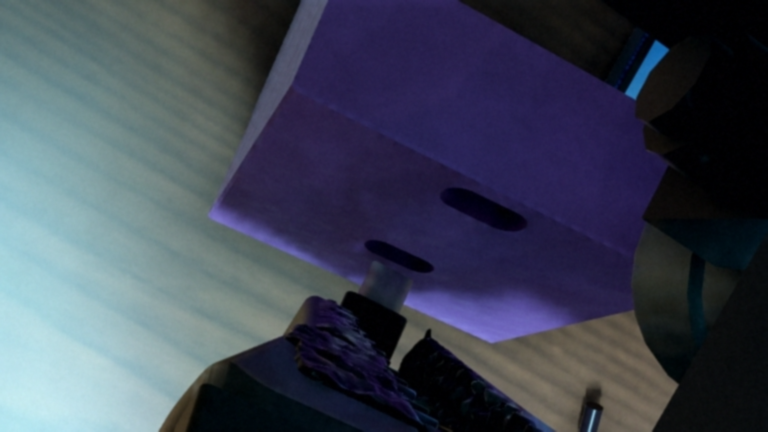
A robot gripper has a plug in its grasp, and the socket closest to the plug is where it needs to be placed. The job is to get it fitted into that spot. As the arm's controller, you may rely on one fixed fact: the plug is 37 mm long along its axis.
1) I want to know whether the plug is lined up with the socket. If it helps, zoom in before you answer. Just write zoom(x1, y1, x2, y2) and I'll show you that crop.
zoom(350, 210, 510, 370)
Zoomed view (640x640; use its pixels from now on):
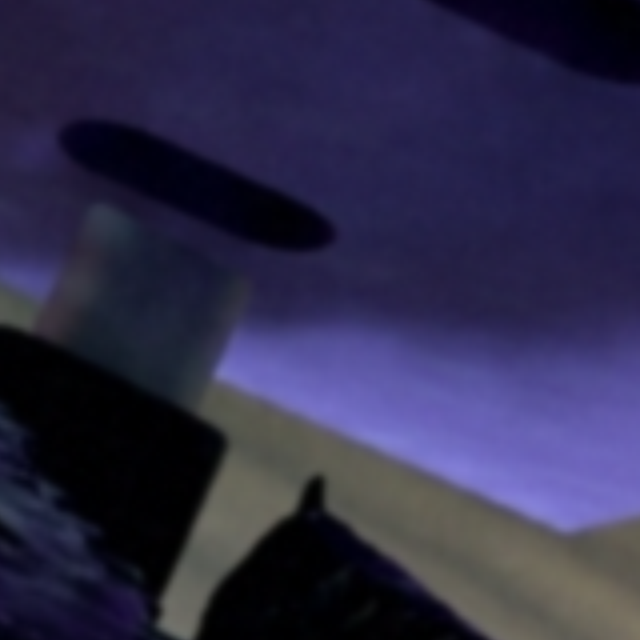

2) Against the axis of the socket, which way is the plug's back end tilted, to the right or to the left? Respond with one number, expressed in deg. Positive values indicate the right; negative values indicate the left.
-6

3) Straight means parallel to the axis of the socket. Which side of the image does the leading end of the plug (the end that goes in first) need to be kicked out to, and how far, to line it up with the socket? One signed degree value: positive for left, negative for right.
6°

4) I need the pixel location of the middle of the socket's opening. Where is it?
[196, 187]

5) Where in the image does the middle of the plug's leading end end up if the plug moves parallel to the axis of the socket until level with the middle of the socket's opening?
[187, 202]

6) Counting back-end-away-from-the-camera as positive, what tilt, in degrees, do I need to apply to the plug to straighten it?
-8 degrees

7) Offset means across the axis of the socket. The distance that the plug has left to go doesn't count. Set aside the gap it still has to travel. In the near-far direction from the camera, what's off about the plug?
It's too far from the camera.

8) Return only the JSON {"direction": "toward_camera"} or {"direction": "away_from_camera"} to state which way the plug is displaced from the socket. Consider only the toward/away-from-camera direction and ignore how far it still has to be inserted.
{"direction": "away_from_camera"}

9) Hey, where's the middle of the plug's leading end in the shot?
[173, 244]
